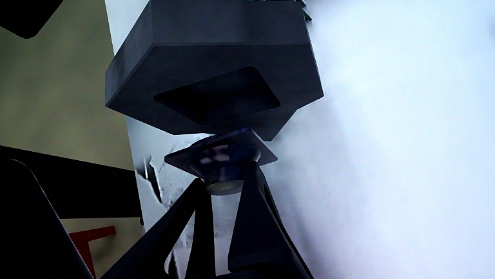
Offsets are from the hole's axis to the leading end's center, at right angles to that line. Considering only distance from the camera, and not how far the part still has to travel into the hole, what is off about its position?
It is too far from the camera
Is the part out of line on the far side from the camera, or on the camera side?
On the far side from the camera, 26.7 mm.
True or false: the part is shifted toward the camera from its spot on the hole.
False
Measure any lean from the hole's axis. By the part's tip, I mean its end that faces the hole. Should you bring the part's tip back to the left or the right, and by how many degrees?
The right, 2.2°
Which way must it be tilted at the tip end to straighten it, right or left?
right
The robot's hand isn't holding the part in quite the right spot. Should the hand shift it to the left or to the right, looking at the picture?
It should shift it to the right.
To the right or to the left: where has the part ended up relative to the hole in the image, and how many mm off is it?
To the left, 2.4 mm
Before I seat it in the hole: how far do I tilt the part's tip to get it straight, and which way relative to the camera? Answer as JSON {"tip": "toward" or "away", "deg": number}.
{"tip": "toward", "deg": 9.3}
